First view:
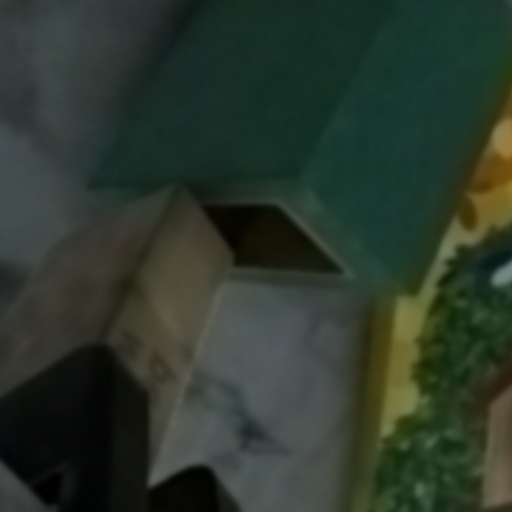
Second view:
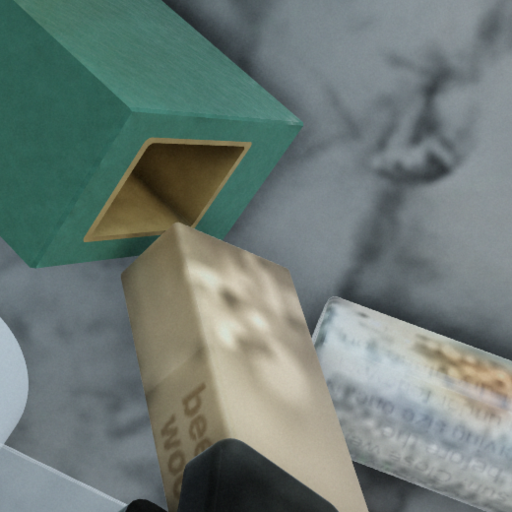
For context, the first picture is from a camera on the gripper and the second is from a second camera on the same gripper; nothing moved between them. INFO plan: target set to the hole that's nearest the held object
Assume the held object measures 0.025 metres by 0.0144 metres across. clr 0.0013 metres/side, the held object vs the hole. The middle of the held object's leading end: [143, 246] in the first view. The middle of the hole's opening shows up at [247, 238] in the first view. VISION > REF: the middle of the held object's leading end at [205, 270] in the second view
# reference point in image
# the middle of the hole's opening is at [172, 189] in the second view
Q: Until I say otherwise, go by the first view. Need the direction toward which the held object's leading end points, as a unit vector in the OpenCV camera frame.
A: [0.27, -0.57, 0.78]
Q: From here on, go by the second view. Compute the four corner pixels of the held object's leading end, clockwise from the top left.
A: [117, 273], [175, 218], [290, 266], [232, 315]
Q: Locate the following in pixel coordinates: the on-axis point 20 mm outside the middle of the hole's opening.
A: [263, 276]
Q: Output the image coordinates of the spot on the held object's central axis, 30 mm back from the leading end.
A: [248, 430]
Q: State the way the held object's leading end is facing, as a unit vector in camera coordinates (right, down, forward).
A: [-0.20, -0.78, 0.59]
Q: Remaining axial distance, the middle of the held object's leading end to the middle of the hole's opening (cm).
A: 0.9 cm
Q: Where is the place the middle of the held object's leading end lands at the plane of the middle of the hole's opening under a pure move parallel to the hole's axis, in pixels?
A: [170, 235]
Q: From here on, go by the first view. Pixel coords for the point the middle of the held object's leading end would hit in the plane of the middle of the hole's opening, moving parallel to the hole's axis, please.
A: [170, 200]
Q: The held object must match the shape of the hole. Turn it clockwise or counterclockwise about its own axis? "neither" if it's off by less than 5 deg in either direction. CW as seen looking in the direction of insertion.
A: neither
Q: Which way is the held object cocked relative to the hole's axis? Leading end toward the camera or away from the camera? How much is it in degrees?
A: Away, 32 deg
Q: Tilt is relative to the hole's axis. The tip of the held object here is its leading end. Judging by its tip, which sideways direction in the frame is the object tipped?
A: Left
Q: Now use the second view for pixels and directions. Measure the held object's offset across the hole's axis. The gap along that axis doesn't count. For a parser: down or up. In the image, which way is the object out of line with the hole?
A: down
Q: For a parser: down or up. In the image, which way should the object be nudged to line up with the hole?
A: up
